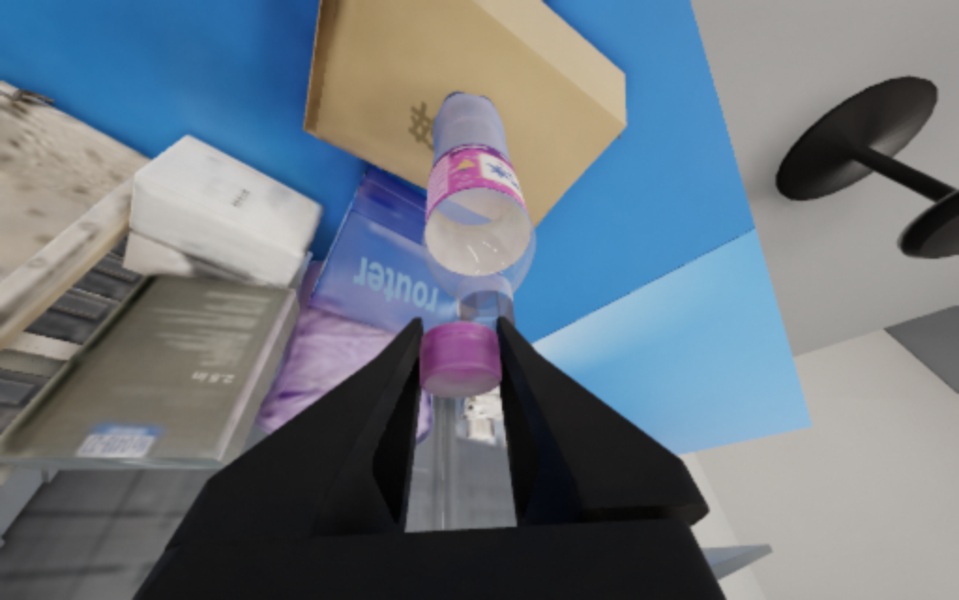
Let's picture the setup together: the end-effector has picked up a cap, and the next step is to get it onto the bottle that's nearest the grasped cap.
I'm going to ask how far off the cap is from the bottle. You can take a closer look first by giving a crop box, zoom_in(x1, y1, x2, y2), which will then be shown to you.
zoom_in(350, 240, 540, 430)
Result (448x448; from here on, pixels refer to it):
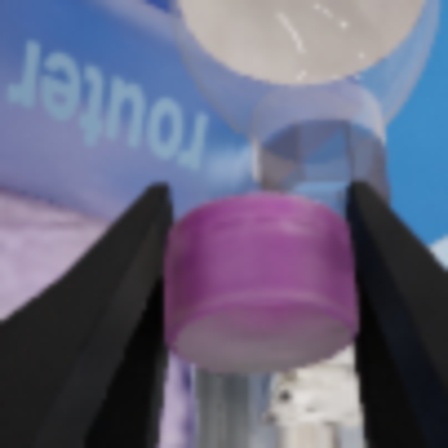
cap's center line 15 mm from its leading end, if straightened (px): (261, 328)
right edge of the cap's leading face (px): (350, 236)
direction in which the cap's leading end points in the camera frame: [-0.07, -0.79, 0.61]
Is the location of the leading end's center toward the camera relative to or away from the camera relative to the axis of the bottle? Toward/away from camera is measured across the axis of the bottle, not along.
toward
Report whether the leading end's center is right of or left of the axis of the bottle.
left
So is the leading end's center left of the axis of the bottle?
yes
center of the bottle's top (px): (325, 216)
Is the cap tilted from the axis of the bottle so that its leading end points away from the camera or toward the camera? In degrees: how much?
toward, 2 degrees
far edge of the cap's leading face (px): (265, 284)
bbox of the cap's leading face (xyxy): [165, 191, 350, 284]
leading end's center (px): (259, 242)
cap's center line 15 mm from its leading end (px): (262, 329)
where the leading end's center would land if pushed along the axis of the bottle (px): (258, 200)
